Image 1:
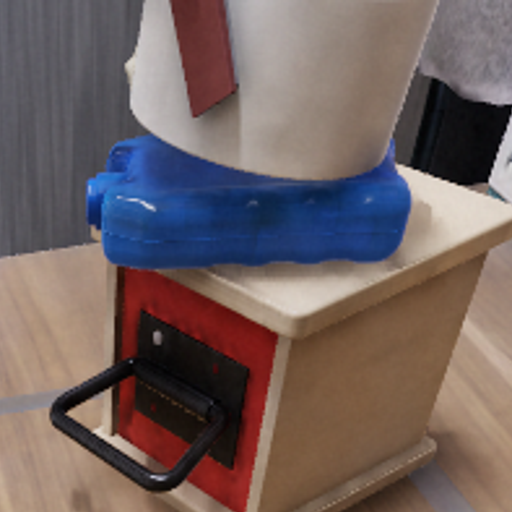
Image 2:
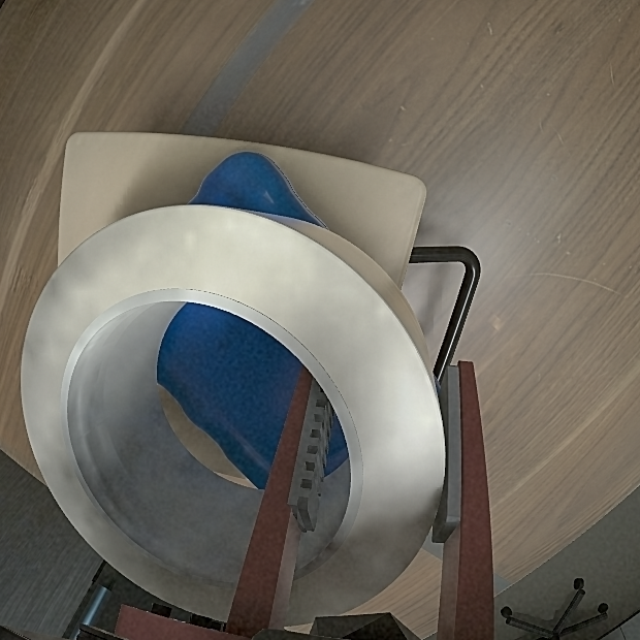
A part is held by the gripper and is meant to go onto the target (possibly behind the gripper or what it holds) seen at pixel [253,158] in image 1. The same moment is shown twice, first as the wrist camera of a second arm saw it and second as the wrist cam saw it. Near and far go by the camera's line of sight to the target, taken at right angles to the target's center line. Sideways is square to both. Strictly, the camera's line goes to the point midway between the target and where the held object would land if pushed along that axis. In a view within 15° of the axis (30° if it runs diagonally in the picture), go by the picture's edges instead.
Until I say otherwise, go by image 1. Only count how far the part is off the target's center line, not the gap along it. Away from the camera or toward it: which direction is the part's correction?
Toward the camera.
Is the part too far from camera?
Yes
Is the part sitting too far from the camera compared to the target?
Yes
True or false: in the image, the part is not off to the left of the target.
False
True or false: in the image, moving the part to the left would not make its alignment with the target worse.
False
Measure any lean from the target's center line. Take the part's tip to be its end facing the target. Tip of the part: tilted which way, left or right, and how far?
9° to the left
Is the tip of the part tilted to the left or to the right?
The tip is tilted to the left.
